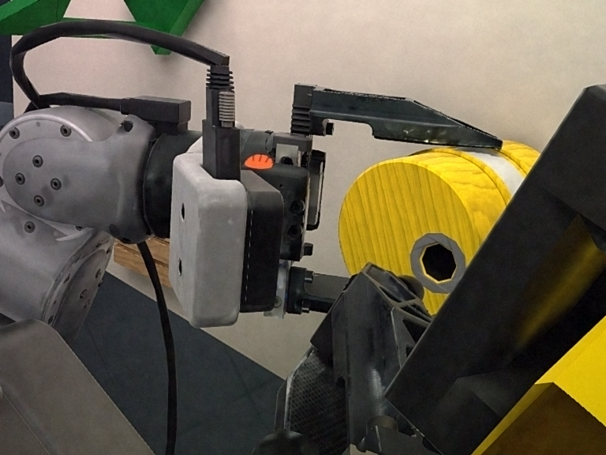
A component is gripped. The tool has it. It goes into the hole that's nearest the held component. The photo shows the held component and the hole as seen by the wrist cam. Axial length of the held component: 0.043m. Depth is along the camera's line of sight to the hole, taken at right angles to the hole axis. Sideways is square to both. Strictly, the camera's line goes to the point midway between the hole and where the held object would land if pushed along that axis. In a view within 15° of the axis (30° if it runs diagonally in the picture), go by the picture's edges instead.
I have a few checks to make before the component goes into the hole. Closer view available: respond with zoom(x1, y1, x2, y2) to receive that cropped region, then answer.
zoom(370, 190, 520, 340)
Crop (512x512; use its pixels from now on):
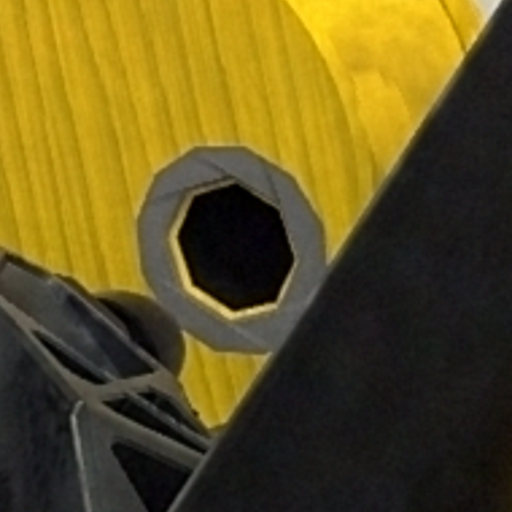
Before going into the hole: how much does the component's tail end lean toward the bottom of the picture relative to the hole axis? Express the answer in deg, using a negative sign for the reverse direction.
0
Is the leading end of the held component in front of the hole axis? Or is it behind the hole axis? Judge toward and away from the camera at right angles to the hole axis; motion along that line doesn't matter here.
in front
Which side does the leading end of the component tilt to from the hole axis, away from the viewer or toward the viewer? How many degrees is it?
4° away
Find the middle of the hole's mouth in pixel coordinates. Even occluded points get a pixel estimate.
(230, 250)
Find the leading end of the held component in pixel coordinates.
(140, 343)
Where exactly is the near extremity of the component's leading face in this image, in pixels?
(184, 323)
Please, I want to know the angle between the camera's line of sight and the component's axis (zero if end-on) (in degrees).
31
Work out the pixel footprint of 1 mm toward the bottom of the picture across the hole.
9.7
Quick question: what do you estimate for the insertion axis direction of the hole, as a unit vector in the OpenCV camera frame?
[0.65, -0.18, 0.74]
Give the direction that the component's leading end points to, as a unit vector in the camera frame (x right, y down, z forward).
[0.60, -0.15, 0.78]
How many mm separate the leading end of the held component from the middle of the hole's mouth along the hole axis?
30 mm
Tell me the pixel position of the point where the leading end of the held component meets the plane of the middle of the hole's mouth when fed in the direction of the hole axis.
(292, 268)
